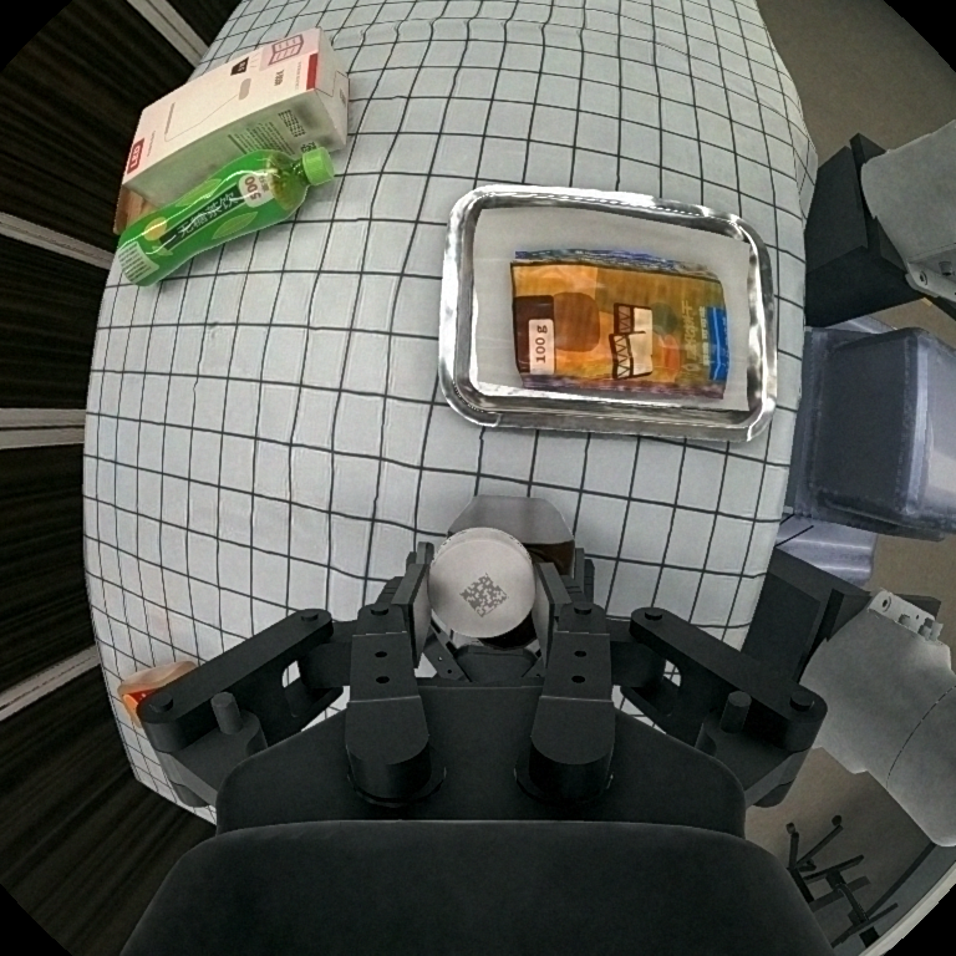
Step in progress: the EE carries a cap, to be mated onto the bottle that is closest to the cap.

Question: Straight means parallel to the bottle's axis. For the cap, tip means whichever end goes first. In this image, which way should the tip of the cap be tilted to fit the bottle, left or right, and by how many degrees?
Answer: Right, 3 degrees
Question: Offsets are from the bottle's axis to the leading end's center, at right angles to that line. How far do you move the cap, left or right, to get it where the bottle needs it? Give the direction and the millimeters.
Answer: 10.9 mm right
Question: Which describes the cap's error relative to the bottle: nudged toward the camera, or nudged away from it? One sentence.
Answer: It's nudged toward the camera.
